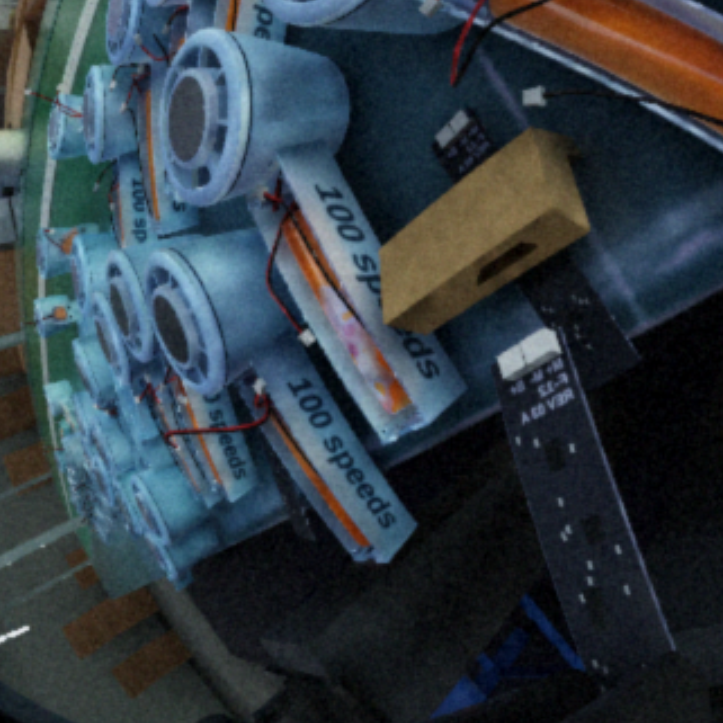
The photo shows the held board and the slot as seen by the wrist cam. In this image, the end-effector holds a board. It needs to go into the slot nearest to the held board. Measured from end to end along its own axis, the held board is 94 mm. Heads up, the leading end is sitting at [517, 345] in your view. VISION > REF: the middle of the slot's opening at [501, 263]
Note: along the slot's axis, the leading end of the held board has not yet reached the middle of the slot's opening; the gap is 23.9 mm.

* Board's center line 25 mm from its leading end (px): [552, 460]
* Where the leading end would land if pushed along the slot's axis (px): [498, 250]
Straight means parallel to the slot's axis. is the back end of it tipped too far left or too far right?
right
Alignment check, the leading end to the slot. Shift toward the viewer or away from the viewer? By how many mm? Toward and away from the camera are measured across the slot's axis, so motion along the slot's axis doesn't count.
6.0 mm away
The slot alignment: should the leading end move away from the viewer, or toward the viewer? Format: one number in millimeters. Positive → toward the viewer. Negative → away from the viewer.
-6.0
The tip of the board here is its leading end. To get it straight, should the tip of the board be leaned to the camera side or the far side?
Lean it 1.8° to the camera side.
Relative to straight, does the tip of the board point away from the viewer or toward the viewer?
away
